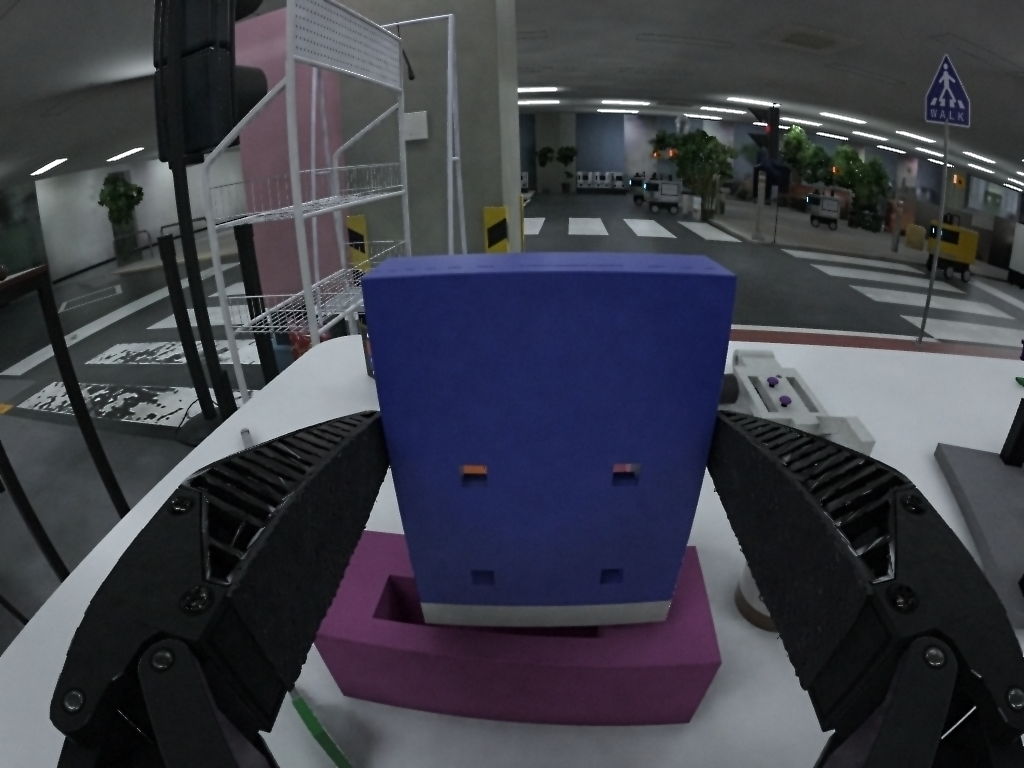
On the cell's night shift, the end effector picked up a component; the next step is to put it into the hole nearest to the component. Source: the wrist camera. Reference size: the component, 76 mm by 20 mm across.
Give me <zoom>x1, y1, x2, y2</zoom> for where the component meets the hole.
<zoom>300, 110, 840, 650</zoom>
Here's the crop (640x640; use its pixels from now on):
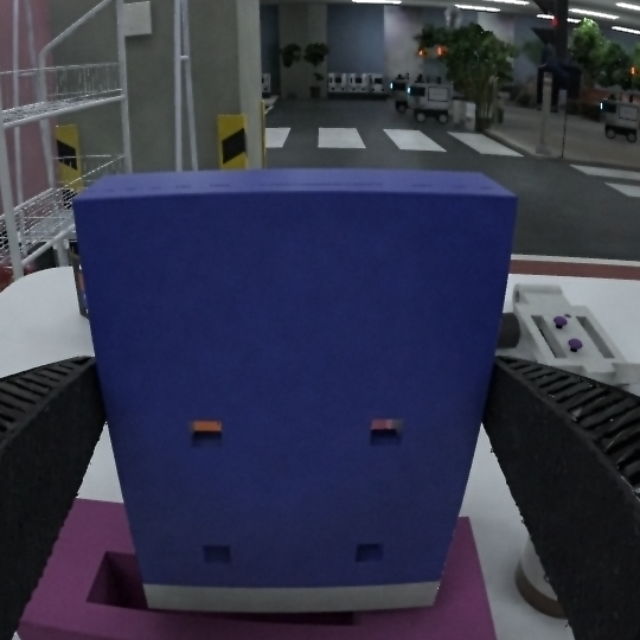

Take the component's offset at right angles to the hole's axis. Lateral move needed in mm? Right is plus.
-19 mm

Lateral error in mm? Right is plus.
19 mm

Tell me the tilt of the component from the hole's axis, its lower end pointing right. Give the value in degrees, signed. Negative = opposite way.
0

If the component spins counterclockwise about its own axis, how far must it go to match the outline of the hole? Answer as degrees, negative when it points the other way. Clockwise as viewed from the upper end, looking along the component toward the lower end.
-4

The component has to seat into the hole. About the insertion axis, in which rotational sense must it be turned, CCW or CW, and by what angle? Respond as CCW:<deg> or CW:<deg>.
CW:4

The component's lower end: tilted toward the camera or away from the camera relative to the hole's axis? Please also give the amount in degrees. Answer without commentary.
0°

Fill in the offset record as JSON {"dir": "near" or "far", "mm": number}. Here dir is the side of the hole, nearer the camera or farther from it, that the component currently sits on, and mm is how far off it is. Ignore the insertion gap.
{"dir": "near", "mm": 2}

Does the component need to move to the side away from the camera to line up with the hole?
Yes
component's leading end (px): (291, 584)
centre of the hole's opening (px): (223, 590)
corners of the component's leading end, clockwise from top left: (159, 554), (420, 552), (433, 606), (148, 608)
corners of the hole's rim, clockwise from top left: (105, 550), (359, 569), (361, 626), (85, 601)
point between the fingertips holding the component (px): (293, 341)
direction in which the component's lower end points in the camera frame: [0.03, 0.90, 0.44]
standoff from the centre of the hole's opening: 4 mm
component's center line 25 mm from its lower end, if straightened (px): (292, 521)
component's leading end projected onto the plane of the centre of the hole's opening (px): (290, 593)
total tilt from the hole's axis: 0°
